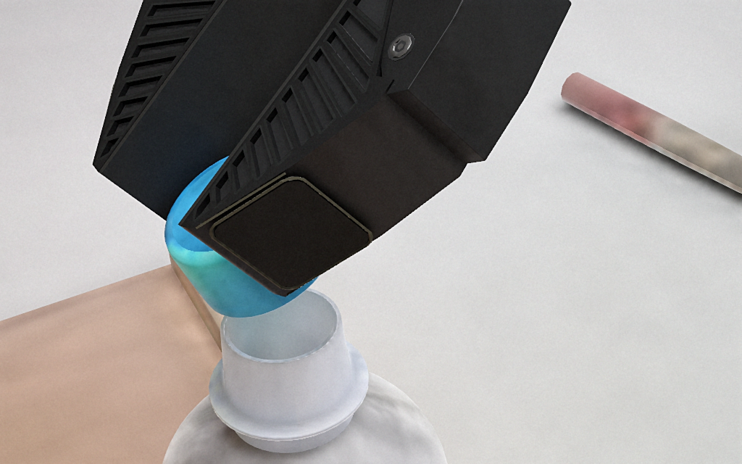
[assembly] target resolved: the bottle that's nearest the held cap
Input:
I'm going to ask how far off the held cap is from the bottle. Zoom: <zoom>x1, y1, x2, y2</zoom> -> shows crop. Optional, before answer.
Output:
<zoom>130, 110, 410, 390</zoom>
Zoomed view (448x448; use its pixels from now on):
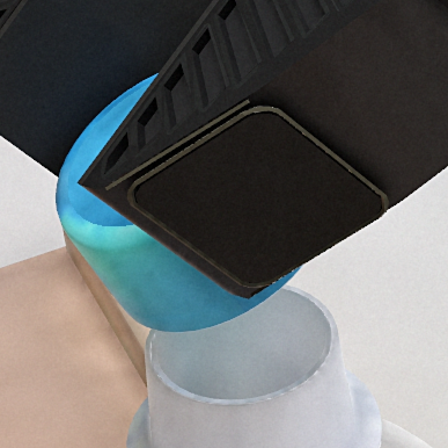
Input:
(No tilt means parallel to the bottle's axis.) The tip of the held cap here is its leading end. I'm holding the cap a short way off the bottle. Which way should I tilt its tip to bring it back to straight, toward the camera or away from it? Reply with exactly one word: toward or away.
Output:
toward
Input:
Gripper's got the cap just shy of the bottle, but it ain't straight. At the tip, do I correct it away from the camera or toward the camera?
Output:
Toward
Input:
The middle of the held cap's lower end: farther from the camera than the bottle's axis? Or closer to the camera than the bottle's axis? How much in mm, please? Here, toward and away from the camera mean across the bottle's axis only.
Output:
Farther, 1.9 mm
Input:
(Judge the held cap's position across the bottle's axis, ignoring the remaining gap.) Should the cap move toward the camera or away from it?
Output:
toward
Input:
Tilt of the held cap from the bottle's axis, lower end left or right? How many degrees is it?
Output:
Right, 23°
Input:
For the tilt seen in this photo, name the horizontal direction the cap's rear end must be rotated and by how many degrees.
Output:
Right, 23°
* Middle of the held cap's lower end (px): (225, 236)
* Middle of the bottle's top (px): (241, 342)
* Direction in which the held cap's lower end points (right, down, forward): [0.45, 0.64, 0.62]
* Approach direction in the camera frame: [0.07, 0.79, 0.61]
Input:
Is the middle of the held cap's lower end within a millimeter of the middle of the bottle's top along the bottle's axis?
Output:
No
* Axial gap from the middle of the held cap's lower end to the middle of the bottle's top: 15.9 mm
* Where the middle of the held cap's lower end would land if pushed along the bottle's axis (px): (238, 333)
